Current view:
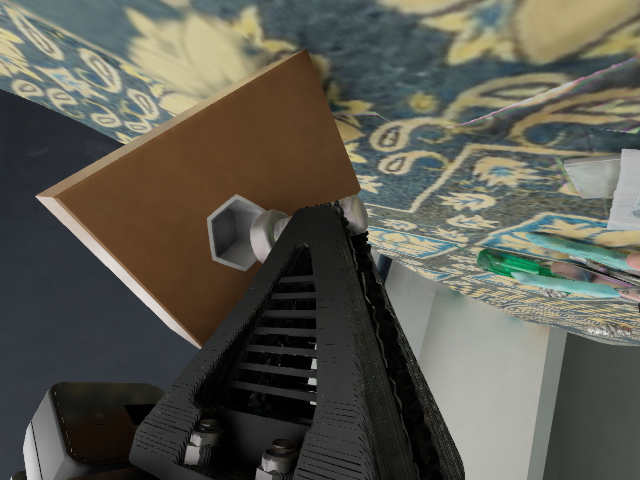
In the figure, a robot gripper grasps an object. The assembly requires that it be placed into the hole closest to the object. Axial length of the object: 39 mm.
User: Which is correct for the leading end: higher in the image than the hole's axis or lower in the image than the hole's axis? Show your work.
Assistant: Leading end at (267, 241), hole at (241, 233)
Gap along the axis ≈ 16.8 mm
Pushed straight in, it lands at (242, 237)
Its miss has a component of 3.6 px down in the image
Scale that way ≈ 2.48 px/mm
Offset = 3.6 / 2.48 = 1.5 mm
Answer: Lower
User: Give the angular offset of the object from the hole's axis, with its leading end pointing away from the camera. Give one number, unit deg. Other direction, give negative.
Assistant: -11
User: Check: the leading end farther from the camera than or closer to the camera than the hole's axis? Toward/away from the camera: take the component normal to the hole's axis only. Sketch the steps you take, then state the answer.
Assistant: Leading end at (267, 241), hole at (241, 233)
Gap along the axis ≈ 16.8 mm
Pushed straight in, it lands at (242, 237)
Its miss has a component of 2.0 px farther from the camera
Scale that way ≈ 2.13 px/mm
Offset = 2.0 / 2.13 = 0.9 mm
Answer: Farther
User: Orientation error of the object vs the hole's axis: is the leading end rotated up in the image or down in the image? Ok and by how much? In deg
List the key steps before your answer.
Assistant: Leading end at (267, 241)
30 mm back along its center line: (337, 220)
If it were straight, that would be at (327, 252)
The difference has a component of 33.9 px up in the image
At about 3.17 px/mm, that's 33.9 / 3.17 = 10.7 mm
Its tail end leans asin(10.7 / 30) = 21° that way, so its leading end points down in the image
Answer: Down, 21°
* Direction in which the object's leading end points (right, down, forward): [-0.84, 0.24, 0.50]
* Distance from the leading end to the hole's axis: 1.7 mm
